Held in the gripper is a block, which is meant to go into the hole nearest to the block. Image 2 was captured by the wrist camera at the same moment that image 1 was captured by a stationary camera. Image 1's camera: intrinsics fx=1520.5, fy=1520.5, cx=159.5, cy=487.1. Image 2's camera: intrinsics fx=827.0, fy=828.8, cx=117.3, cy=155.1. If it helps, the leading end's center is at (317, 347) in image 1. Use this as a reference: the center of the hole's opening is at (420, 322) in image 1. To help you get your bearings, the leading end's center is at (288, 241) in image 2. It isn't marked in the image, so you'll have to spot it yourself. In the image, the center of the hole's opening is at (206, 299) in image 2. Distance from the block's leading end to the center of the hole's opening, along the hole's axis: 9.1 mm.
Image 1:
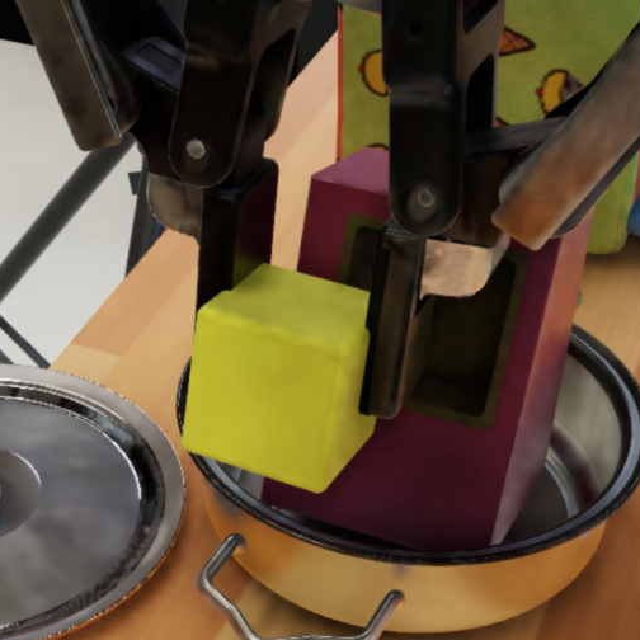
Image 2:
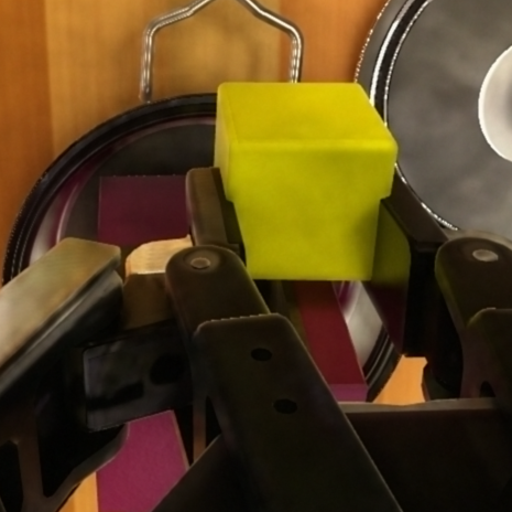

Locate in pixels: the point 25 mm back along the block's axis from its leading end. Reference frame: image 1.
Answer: (268, 394)
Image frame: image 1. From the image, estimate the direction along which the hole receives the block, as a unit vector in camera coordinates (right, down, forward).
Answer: [0.42, -0.35, 0.84]
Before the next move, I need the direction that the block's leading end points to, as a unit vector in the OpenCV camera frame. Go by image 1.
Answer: [0.44, -0.42, 0.80]
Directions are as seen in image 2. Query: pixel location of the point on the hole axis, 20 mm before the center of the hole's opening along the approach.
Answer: (209, 219)
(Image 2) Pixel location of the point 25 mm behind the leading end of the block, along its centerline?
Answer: (299, 129)
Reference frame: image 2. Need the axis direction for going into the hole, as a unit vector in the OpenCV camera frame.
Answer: [0.03, 0.85, 0.52]
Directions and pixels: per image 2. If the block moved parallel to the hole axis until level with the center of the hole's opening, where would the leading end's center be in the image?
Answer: (284, 275)
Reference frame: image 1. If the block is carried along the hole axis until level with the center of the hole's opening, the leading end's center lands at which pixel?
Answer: (332, 335)
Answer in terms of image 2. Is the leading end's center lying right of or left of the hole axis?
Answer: right
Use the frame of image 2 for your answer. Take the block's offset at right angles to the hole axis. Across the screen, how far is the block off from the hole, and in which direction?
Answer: 15.5 mm to the right
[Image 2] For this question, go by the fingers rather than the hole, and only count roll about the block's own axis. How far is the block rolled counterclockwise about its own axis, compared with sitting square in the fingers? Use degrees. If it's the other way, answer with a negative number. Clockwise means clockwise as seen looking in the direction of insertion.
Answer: -1
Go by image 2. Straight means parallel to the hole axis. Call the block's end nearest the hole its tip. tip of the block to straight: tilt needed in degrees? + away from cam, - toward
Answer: +5°
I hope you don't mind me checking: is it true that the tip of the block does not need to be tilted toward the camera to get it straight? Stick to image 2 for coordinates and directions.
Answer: Yes
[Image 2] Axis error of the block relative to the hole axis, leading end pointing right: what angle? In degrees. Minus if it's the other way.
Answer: 0
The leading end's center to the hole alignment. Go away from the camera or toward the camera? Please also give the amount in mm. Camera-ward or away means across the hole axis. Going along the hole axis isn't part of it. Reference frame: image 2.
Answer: toward, 9.9 mm
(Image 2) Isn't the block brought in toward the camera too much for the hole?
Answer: No
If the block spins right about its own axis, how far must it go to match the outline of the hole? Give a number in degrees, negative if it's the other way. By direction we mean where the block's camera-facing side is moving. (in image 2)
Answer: 1
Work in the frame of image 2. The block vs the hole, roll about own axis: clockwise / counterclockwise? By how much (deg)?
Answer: clockwise, 1°
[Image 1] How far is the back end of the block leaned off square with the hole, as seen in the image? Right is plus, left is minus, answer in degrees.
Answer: -2°
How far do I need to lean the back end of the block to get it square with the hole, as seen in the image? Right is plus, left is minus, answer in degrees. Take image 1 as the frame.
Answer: 2°
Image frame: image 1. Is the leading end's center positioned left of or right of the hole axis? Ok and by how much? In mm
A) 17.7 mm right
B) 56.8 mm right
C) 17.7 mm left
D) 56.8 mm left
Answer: C
